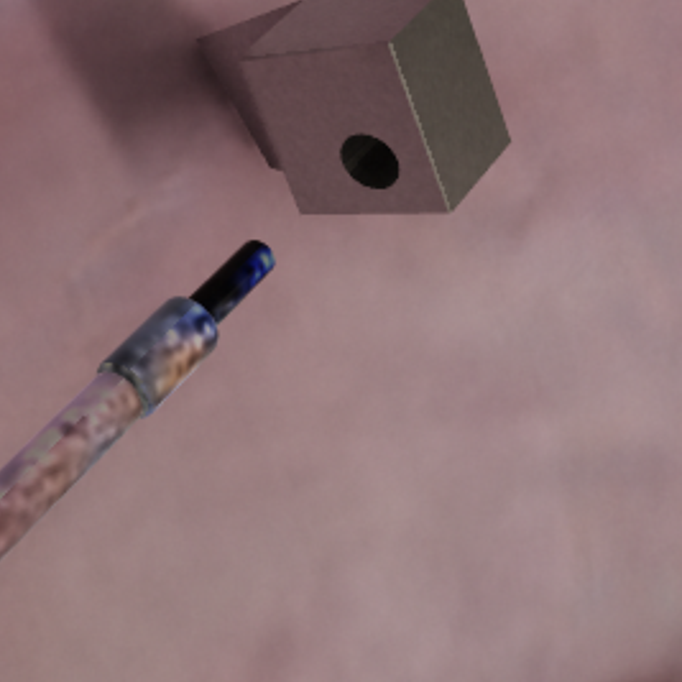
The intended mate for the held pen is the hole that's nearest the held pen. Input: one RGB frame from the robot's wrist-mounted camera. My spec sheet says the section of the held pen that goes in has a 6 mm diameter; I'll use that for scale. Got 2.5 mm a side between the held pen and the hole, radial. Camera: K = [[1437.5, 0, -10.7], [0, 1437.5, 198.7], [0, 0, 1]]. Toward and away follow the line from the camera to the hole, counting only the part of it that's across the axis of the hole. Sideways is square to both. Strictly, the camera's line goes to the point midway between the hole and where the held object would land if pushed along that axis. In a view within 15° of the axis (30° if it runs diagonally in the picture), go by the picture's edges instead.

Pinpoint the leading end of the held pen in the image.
(261, 253)
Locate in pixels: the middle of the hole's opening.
(369, 161)
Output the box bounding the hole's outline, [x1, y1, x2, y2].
[340, 133, 399, 189]
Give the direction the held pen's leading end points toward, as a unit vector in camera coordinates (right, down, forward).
[0.64, -0.51, 0.57]
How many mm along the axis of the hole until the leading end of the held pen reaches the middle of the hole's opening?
34.3 mm
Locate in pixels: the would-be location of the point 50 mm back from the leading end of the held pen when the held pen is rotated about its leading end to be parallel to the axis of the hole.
(70, 454)
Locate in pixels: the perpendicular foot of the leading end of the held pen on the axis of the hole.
(265, 273)
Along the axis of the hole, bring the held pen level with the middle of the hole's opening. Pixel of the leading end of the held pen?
(367, 141)
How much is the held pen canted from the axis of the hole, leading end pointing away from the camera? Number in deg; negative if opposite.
1
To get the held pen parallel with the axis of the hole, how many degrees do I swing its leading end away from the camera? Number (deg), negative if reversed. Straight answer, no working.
-1
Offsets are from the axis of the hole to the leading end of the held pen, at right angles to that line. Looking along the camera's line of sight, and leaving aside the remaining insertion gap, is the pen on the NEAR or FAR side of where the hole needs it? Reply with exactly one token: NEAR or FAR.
NEAR
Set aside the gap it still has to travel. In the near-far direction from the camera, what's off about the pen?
It's too near the camera.
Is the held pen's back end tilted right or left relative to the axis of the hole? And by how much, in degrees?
left, 1 deg
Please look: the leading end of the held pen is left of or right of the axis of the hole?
left
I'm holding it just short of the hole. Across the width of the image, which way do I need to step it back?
To the right.
